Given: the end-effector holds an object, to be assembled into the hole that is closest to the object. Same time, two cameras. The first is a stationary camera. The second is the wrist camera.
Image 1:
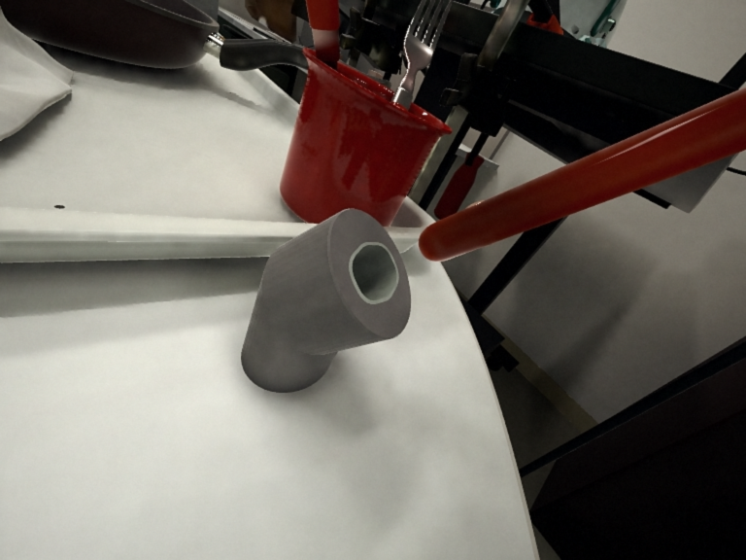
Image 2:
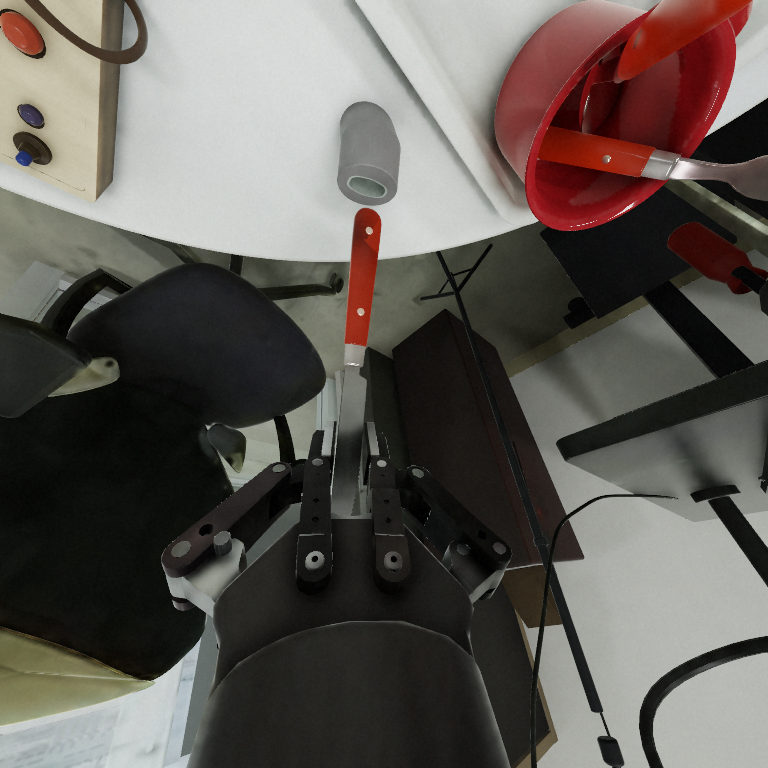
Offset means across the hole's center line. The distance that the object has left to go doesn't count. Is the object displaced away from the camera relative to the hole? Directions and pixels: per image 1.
Yes
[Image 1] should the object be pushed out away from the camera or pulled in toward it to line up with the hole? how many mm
pulled in toward the camera, 2.0 mm
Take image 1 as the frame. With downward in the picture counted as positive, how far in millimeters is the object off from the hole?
-1.3 mm
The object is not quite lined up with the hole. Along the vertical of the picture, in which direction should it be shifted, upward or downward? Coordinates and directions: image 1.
Downward
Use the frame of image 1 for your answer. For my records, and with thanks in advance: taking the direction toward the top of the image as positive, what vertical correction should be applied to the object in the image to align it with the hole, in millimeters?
-1.3 mm
